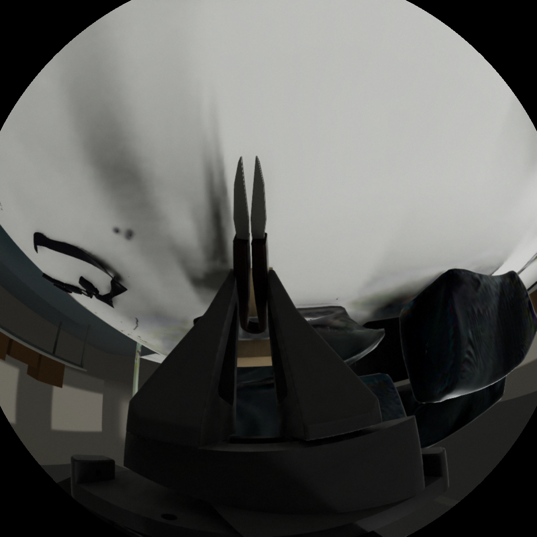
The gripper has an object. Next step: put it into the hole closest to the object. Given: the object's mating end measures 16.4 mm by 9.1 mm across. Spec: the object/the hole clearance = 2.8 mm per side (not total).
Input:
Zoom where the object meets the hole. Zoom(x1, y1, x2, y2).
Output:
zoom(200, 250, 310, 360)
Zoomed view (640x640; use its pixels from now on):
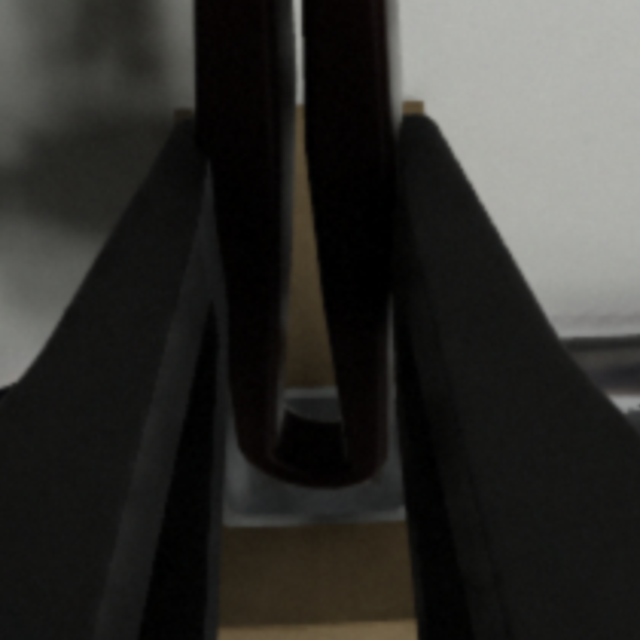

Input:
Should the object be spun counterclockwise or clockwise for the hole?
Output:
Counterclockwise

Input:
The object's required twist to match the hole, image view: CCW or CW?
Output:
CCW

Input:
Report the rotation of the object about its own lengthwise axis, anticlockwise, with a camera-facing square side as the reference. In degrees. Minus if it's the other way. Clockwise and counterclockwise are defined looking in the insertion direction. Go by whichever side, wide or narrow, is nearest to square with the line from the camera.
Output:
-10

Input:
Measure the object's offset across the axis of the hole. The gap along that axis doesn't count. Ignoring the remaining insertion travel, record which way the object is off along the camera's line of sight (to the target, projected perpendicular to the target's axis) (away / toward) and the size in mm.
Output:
Toward, 2.4 mm

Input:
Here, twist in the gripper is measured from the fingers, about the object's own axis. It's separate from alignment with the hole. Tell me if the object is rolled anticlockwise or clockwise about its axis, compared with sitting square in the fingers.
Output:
Clockwise

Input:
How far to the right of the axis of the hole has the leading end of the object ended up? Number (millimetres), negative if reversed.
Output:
0.0

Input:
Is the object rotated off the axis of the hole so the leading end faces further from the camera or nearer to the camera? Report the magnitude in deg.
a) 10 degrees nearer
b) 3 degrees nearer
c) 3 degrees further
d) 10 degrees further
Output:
a

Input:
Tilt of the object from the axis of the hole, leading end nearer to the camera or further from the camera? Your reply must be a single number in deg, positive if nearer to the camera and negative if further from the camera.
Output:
10
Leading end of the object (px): (317, 463)
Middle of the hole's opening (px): (316, 454)
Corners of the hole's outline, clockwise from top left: (222, 400), (405, 393), (413, 509), (223, 516)
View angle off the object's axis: 29 degrees
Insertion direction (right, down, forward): [-0.04, 0.58, 0.81]
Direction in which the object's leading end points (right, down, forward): [-0.03, 0.72, 0.69]
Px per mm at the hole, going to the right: 8.5
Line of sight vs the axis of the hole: 19 degrees
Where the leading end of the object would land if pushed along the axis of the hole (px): (317, 473)
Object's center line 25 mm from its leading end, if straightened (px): (310, 379)
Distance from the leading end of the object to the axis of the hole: 2.4 mm
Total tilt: 10 degrees
